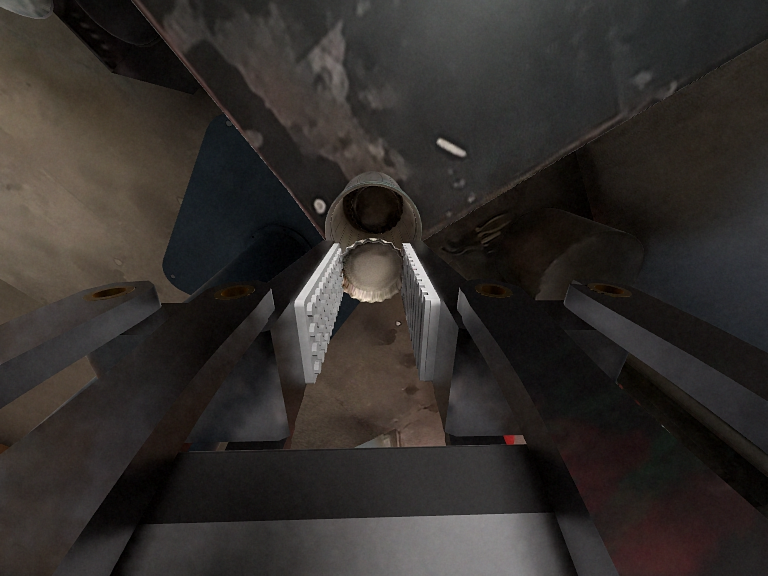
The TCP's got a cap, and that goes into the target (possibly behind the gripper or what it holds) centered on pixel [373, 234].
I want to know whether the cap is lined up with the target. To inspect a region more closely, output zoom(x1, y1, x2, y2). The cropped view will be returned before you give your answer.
zoom(290, 140, 500, 350)
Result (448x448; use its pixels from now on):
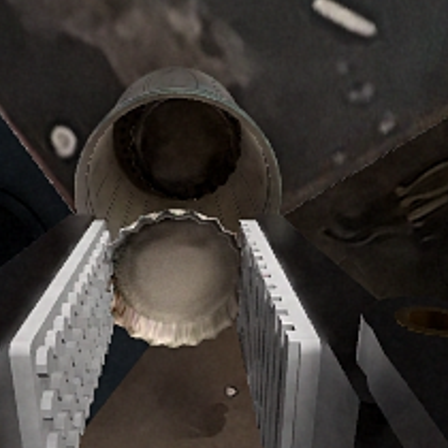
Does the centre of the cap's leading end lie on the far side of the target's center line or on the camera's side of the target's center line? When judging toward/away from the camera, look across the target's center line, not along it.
Far side
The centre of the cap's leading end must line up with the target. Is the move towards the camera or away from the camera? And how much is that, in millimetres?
Towards, 13.1 mm
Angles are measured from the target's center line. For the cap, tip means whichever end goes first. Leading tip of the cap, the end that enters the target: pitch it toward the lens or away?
Away
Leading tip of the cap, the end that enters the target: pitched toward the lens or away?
Toward the lens
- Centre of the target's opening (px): [179, 200]
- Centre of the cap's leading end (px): [175, 268]
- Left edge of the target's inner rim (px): [77, 201]
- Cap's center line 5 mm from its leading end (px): [175, 282]
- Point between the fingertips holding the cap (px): [175, 279]
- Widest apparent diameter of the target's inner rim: 201 px
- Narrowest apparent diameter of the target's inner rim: 195 px
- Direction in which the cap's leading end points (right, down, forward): [-0.03, -0.57, 0.82]
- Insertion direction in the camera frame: [-0.04, -0.49, 0.87]
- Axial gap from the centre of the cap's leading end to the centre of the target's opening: 1.3 mm
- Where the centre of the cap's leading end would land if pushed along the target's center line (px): [175, 266]
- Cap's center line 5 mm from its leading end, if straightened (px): [175, 280]
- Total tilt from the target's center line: 5 degrees
